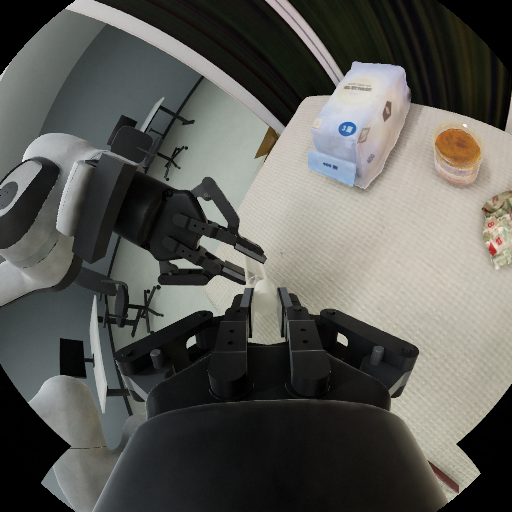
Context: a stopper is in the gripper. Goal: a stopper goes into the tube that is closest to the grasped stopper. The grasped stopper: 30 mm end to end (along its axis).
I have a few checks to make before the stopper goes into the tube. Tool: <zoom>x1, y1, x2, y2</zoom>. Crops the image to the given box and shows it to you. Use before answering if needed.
<zoom>220, 250, 320, 350</zoom>
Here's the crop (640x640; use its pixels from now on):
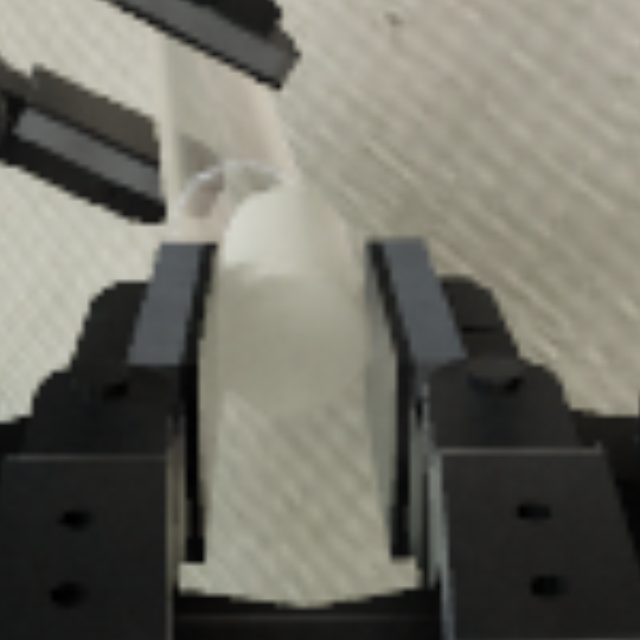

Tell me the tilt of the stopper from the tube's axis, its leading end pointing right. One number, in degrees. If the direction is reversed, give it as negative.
6

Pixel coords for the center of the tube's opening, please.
[242, 230]

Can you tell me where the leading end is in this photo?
[286, 241]

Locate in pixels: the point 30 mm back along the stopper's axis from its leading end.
[289, 347]

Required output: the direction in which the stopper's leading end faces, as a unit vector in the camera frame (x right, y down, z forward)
[0.02, -0.27, 0.96]

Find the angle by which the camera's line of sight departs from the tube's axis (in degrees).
24 deg

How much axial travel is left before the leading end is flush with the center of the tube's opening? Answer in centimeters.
0.62 cm

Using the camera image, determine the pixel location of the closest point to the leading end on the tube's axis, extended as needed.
[246, 248]

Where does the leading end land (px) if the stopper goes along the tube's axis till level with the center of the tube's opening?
[280, 223]
